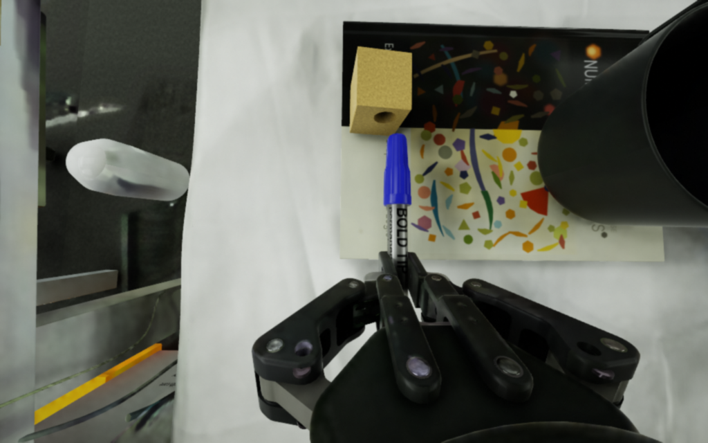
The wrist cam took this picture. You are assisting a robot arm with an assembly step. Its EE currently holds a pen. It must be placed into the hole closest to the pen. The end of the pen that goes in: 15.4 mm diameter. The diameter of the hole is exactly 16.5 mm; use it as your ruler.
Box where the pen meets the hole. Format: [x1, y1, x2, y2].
[350, 90, 490, 230]
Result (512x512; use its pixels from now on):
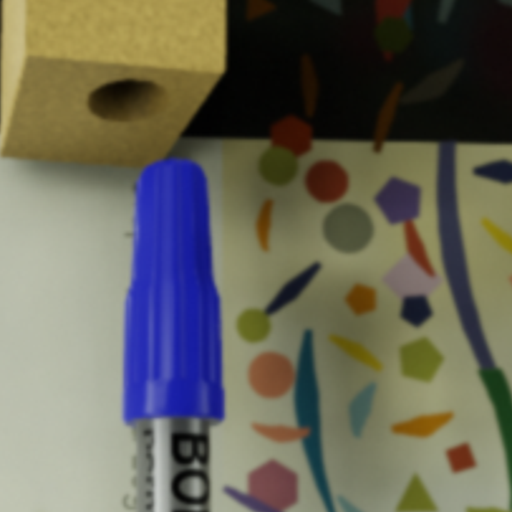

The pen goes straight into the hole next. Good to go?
No. Move the pen 0.0087 m left. Then guide it straight in.
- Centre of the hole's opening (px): [128, 101]
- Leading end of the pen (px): [171, 172]
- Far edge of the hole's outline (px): [128, 121]
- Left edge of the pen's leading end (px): [137, 174]
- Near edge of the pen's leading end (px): [172, 156]
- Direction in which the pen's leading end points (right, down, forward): [0.01, -1.00, 0.09]
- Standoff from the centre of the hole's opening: 0.0151 m
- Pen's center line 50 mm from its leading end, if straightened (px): [169, 424]
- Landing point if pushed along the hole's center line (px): [172, 97]
